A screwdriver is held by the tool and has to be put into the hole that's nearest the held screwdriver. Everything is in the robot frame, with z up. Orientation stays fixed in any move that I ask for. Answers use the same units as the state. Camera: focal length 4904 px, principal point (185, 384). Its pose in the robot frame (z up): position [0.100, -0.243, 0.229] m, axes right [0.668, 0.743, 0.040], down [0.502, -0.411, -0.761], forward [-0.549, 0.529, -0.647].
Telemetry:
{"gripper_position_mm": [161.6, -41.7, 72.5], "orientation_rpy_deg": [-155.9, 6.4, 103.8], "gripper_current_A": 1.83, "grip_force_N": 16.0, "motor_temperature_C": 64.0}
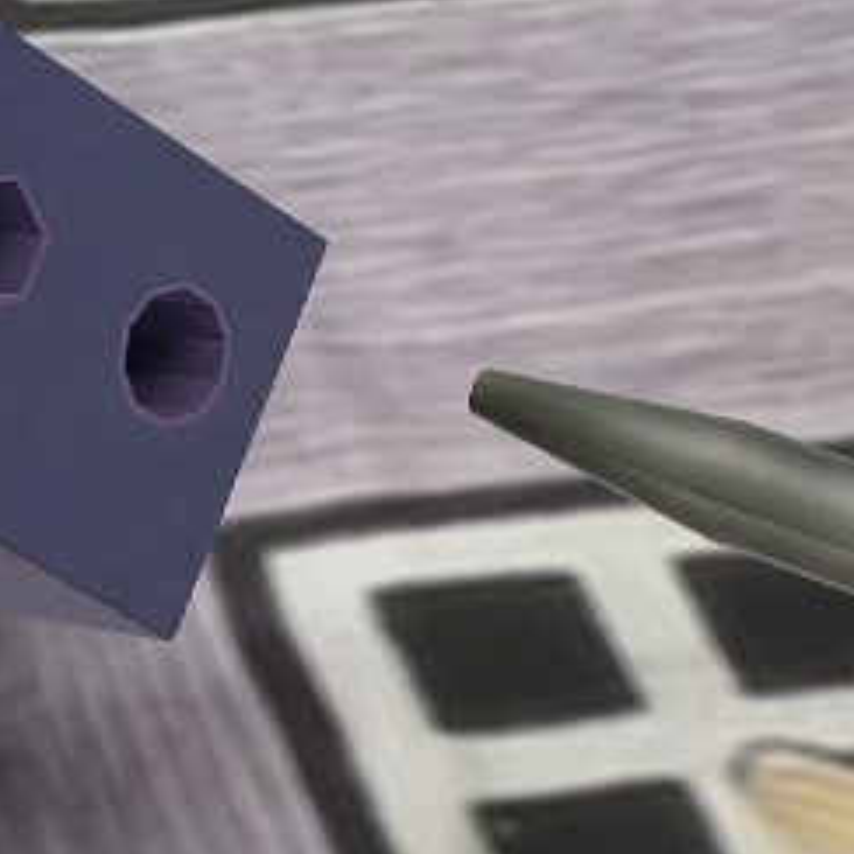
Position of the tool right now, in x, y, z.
[161.6, -41.7, 72.5]
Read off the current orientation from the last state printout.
[-155.9, 6.4, 103.8]
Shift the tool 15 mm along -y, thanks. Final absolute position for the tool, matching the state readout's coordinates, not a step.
[161.6, -56.7, 72.5]
